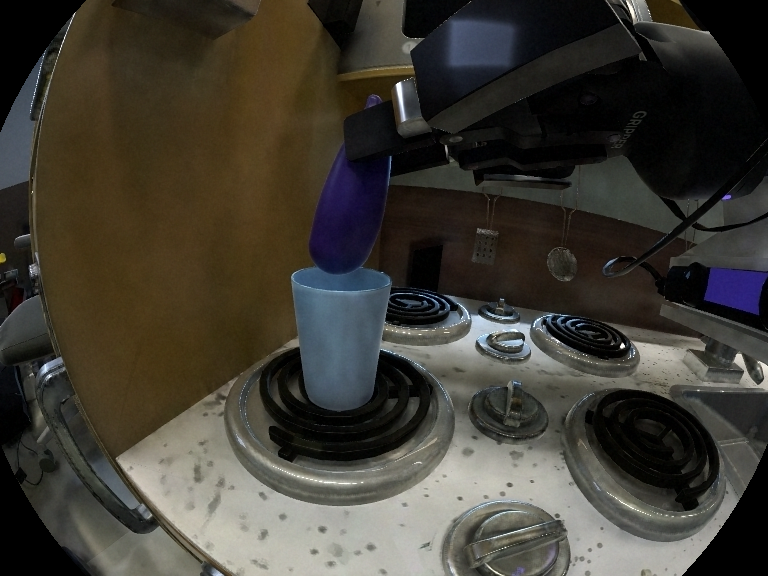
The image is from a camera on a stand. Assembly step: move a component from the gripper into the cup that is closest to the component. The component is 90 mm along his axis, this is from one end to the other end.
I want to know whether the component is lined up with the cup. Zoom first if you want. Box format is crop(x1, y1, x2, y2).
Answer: crop(250, 120, 440, 310)
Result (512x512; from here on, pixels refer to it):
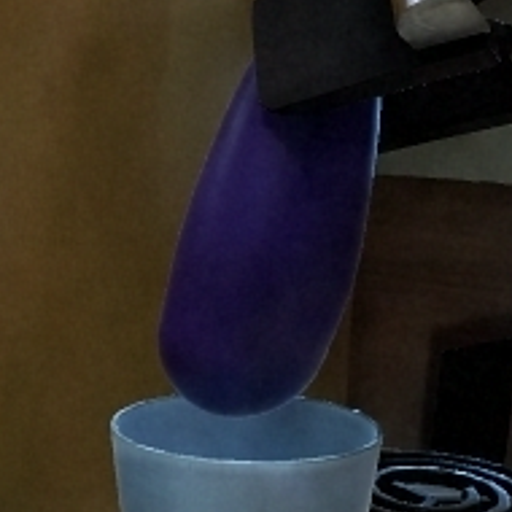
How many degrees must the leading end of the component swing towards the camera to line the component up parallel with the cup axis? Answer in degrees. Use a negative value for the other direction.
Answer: 4
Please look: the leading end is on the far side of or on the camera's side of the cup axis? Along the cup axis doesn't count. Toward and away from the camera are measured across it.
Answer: far side
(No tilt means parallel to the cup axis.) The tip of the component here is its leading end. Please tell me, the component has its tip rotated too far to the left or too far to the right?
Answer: Too far to the left.
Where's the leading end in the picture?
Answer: (221, 413)
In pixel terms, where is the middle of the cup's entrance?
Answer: (247, 421)
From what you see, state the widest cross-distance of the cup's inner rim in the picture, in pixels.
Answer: 261
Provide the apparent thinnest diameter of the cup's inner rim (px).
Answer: 67
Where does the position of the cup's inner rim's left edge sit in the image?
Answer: (117, 417)
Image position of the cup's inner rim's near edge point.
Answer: (248, 461)
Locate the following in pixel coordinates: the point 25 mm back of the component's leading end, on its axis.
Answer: (254, 279)
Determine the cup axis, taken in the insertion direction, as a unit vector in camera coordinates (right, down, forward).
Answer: [-0.08, 0.96, 0.28]
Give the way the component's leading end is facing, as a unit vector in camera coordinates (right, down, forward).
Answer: [-0.28, 0.91, 0.31]
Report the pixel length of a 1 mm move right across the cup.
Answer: 5.6
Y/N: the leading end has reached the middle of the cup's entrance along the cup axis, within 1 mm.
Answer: yes
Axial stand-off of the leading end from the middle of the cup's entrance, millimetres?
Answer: 0.6 mm
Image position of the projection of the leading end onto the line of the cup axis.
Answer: (247, 418)
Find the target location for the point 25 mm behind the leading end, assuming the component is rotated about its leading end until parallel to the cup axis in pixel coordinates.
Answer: (226, 274)
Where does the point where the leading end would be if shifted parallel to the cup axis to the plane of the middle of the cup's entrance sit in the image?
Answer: (221, 416)
